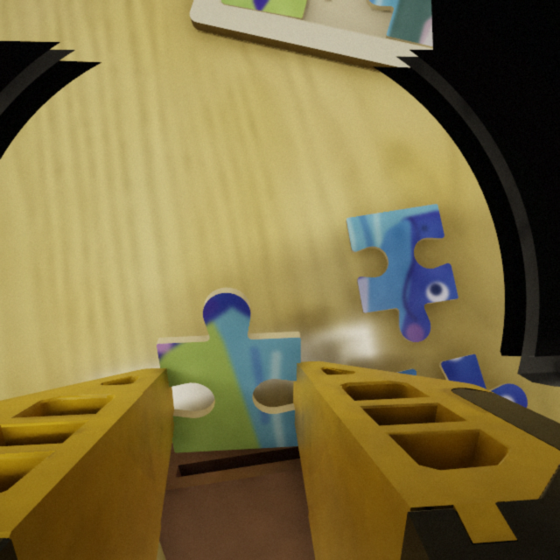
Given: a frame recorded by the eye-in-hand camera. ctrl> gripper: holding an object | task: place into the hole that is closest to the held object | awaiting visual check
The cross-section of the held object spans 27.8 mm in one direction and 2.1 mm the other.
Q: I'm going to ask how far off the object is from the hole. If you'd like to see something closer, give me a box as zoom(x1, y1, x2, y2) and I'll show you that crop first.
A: zoom(110, 230, 420, 540)
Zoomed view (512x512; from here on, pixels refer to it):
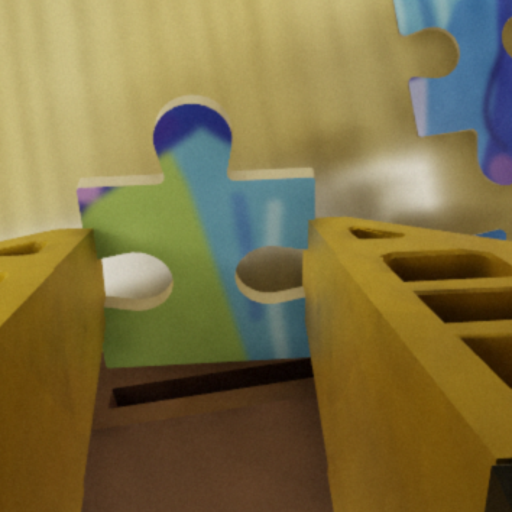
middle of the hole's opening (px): (215, 382)
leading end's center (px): (211, 356)
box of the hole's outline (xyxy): [108, 356, 322, 409]
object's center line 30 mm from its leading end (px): (196, 172)
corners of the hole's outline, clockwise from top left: (111, 388), (319, 356), (322, 376), (108, 409)
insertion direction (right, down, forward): [0.14, 0.91, 0.39]
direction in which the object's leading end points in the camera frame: [0.02, 0.88, 0.47]

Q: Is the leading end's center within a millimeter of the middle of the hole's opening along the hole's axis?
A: no
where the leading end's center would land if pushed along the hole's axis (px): (217, 384)

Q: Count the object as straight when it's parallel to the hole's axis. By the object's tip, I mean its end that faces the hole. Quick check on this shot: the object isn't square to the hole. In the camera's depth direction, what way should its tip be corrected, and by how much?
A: Toward the camera, 6.0°

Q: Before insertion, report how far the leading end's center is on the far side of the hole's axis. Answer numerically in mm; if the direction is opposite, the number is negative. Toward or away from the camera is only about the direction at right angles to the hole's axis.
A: -0.5

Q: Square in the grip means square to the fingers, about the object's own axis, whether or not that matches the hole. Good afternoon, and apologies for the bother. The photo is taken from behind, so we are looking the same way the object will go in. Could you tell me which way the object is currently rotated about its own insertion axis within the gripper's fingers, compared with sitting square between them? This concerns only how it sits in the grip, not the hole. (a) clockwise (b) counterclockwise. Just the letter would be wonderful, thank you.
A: a

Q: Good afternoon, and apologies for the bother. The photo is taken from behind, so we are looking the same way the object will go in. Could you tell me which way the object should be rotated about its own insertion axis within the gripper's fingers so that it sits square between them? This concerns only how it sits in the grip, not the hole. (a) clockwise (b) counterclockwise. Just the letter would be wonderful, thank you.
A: b

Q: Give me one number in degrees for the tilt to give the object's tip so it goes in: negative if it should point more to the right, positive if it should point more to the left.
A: -6.0°

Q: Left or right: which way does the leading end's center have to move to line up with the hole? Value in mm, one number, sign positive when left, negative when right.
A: 0.3
